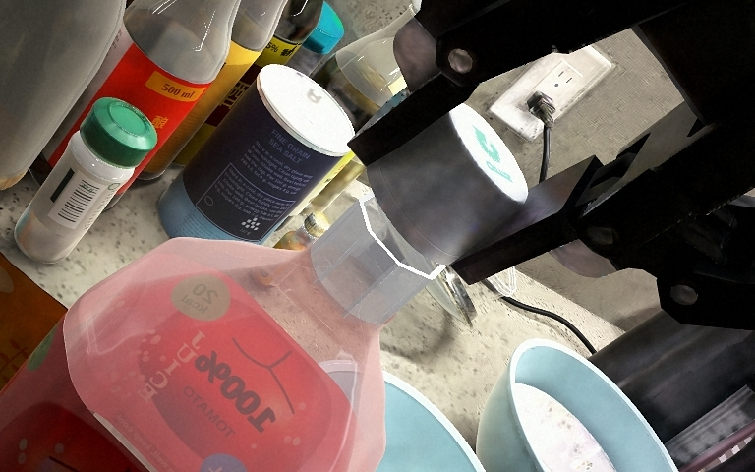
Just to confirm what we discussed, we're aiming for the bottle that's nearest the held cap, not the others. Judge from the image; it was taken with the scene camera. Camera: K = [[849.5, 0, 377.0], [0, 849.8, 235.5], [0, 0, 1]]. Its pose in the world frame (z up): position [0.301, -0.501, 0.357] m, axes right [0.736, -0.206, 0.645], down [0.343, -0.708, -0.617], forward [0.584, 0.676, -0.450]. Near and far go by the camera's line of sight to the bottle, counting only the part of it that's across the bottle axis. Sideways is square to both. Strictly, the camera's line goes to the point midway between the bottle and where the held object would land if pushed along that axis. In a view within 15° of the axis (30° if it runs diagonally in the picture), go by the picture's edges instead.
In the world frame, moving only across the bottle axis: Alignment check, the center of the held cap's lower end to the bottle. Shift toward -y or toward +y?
-y
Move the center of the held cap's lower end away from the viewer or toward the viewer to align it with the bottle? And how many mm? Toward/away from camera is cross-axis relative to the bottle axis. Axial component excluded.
toward, 3.9 mm
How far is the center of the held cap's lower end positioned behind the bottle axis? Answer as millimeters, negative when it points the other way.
3.9
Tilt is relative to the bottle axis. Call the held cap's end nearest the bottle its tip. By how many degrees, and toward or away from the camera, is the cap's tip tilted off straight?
2 degrees, toward the camera.
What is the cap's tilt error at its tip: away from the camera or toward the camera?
The tip is off by 2° toward the camera.
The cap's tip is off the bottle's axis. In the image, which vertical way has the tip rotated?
Up
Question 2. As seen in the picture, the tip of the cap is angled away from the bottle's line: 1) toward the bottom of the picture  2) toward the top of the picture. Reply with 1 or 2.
2
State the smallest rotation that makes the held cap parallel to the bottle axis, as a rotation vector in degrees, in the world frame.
[-3, -6, 0]
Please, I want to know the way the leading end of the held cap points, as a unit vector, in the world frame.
[-0.10, 0.05, -0.99]
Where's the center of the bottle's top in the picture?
x=403, y=233
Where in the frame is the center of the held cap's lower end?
x=412, y=207
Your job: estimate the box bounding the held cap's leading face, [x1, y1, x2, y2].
[365, 151, 457, 265]
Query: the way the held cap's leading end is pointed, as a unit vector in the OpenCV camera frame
[-0.73, 0.54, 0.42]
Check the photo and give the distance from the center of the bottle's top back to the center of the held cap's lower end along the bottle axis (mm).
4.7 mm
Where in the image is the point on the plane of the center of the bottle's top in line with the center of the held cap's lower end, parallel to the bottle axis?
x=399, y=219
